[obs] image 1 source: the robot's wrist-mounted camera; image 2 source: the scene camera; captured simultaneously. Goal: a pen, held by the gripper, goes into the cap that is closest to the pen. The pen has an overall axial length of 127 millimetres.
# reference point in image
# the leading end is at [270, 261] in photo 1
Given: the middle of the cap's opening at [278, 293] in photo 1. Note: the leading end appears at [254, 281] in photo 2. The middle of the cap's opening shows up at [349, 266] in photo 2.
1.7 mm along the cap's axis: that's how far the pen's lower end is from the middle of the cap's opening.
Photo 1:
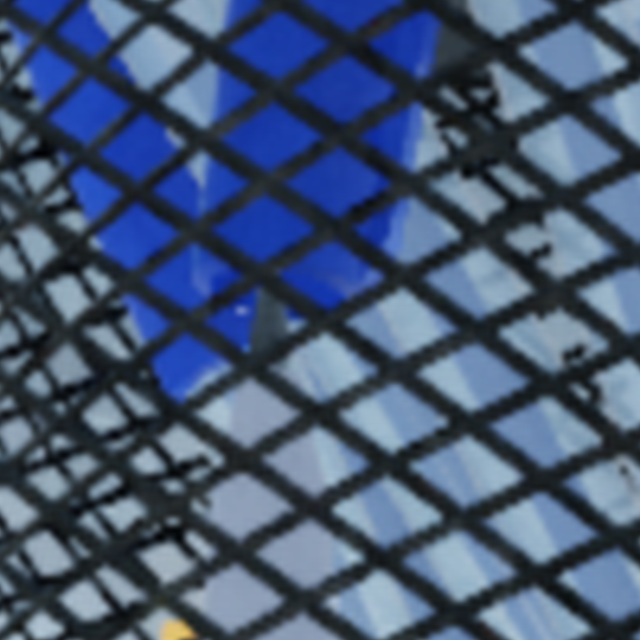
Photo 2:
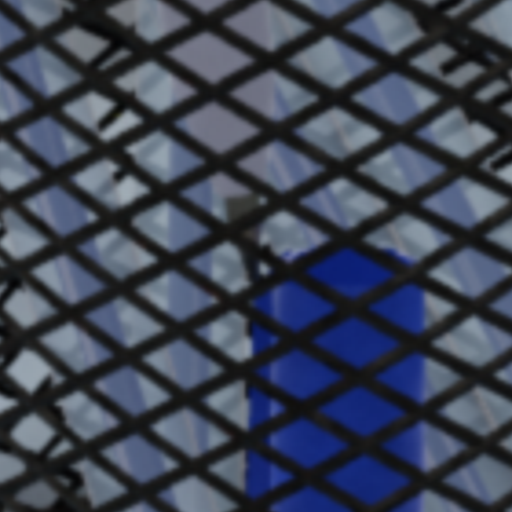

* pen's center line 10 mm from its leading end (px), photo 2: [231, 125]
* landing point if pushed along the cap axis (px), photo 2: [254, 307]
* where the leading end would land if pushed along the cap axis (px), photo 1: [274, 227]
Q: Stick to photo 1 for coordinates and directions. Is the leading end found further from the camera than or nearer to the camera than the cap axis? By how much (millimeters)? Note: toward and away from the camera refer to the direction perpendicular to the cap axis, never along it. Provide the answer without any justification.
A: nearer, 9.4 mm
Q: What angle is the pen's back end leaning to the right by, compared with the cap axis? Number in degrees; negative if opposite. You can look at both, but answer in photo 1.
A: 7.6
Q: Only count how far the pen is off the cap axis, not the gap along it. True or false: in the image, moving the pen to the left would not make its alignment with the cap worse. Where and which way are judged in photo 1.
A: False
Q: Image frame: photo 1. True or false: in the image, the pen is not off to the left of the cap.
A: False
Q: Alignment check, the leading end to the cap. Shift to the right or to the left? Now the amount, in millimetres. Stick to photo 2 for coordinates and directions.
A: right, 5.8 mm
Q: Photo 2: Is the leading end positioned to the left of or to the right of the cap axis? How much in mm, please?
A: left, 5.8 mm
